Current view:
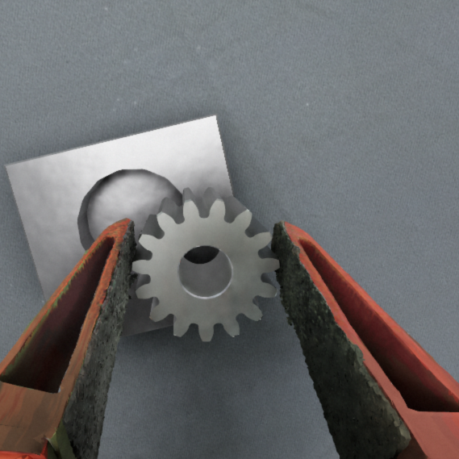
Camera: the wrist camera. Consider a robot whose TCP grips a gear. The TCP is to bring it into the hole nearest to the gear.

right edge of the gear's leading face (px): (258, 244)
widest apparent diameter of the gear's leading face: 116 px
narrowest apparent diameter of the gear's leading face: 111 px
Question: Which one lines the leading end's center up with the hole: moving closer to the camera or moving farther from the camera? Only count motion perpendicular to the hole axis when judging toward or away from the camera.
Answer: closer
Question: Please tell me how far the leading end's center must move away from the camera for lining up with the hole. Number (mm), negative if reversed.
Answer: -4
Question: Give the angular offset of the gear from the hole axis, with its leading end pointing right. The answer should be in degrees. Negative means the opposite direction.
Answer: 3
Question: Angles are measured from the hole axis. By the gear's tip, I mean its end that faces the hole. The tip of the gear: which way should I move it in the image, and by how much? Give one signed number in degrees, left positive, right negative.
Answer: 3°
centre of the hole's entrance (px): (134, 224)
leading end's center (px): (199, 243)
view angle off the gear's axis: 19 deg
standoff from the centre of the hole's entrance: 14 mm
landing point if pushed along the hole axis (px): (195, 233)
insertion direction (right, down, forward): [-0.02, -0.11, 0.99]
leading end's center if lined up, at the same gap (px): (130, 234)
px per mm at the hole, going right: 2.5
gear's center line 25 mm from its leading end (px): (205, 272)
